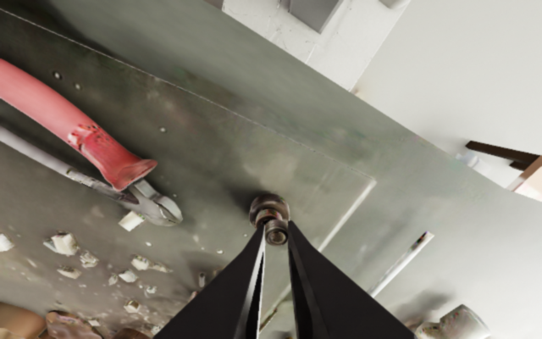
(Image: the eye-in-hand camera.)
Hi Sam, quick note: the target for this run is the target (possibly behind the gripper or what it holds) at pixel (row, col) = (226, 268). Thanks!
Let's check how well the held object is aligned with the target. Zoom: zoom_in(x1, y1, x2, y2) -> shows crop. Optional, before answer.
zoom_in(240, 180, 340, 280)
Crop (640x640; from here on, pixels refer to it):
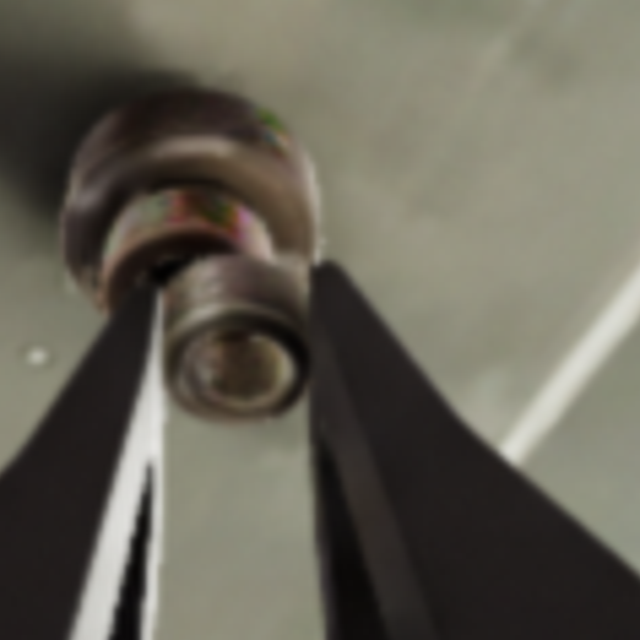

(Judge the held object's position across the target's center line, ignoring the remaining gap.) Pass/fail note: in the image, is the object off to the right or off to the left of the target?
Off to the right

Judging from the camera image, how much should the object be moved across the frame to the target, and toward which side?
5.1 mm toward the left

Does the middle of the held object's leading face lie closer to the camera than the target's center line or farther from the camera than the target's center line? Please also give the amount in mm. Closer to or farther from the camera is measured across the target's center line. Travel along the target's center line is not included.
Closer, 0.7 mm
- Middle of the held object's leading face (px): (234, 308)
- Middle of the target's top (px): (186, 301)
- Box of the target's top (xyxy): [99, 231, 274, 368]
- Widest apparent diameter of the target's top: 175 px
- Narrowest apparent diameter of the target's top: 136 px
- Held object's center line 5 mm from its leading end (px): (234, 344)
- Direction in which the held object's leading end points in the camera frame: [0.02, -0.41, 0.91]
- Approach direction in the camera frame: [0.03, -0.39, 0.92]
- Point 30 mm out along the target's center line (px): (173, 556)
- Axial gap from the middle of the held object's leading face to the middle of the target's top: 1.5 mm
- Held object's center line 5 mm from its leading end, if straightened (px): (234, 343)
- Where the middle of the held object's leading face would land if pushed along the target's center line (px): (234, 298)
